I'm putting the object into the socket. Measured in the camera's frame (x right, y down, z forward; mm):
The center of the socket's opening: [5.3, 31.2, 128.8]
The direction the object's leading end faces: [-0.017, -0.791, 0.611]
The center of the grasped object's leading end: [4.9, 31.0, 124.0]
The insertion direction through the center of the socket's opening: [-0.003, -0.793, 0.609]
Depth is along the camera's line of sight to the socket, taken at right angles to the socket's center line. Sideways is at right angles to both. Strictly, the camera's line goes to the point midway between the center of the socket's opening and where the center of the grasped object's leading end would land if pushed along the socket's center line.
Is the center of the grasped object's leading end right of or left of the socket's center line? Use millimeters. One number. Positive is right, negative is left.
0

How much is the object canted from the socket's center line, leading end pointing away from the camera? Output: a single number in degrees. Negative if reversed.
0

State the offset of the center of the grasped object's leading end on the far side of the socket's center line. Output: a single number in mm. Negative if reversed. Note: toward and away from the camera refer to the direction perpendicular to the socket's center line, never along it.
-4

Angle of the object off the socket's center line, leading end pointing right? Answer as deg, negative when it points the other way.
-1
